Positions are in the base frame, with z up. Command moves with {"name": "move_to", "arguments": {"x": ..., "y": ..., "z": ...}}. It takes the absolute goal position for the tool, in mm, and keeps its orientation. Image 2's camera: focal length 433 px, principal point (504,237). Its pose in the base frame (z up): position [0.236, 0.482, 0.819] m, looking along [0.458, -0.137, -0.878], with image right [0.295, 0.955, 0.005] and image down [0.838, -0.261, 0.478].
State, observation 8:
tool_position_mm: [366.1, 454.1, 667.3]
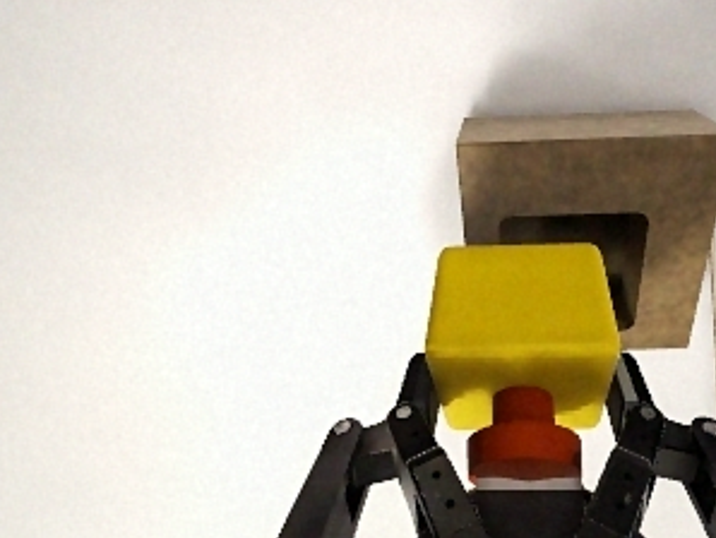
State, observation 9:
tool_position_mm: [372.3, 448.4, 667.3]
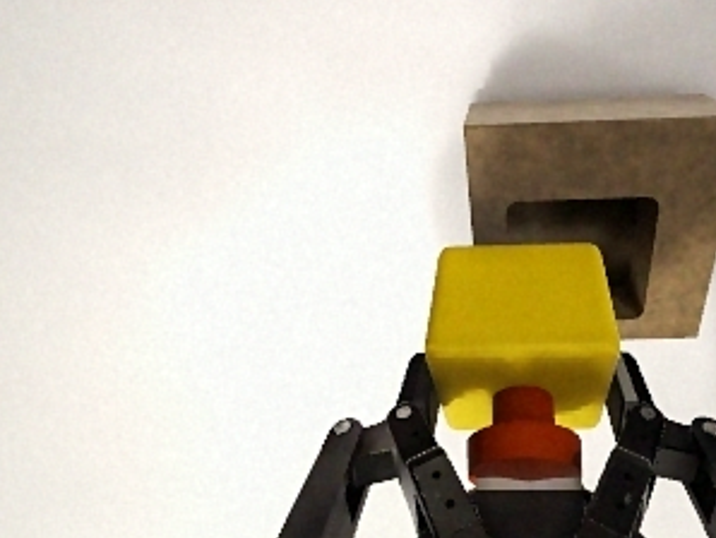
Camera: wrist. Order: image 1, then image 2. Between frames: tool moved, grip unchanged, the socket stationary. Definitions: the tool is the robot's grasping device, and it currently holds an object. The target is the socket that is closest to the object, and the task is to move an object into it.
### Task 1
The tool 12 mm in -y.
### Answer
{"name": "move_to", "arguments": {"x": 372.3, "y": 436.4, "z": 667.3}}

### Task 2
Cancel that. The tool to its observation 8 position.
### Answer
{"name": "move_to", "arguments": {"x": 366.1, "y": 454.1, "z": 667.3}}
